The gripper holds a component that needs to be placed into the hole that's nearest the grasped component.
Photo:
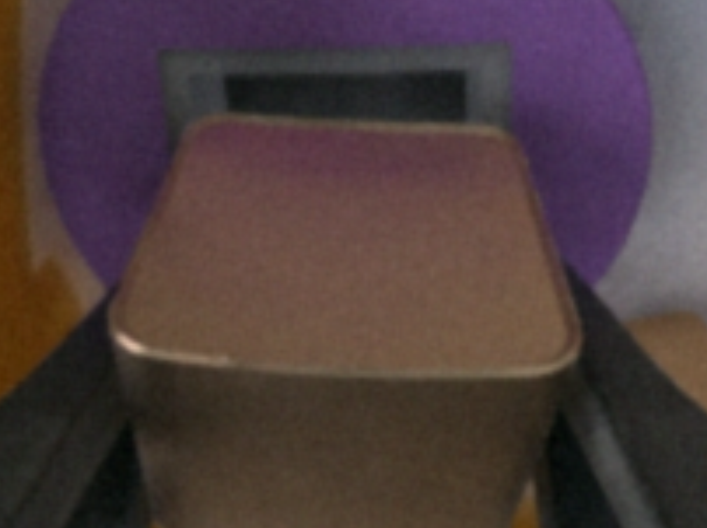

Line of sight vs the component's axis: 39 degrees
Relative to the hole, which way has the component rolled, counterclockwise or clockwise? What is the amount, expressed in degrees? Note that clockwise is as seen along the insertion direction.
Clockwise, 5 degrees
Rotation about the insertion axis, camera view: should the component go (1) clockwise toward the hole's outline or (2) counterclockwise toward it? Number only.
2
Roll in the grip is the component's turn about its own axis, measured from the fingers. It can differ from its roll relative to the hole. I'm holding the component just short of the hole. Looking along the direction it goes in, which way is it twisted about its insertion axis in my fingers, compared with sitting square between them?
Clockwise
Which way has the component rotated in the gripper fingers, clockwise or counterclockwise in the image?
Clockwise
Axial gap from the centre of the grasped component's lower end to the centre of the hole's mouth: 12.2 mm
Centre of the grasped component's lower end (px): (348, 227)
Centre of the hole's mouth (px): (338, 184)
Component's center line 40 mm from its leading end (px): (337, 439)
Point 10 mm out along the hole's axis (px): (334, 217)
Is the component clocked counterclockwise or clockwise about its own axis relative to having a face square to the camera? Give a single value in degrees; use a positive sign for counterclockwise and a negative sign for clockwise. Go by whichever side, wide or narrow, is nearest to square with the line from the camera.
-1
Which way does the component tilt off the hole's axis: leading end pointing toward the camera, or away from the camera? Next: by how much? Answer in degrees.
Toward, 4 degrees
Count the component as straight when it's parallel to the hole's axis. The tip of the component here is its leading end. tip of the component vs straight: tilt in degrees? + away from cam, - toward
-4°
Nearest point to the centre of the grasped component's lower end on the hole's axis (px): (333, 224)
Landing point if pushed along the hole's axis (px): (351, 186)
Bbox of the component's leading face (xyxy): [206, 107, 502, 318]
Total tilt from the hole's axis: 4 degrees
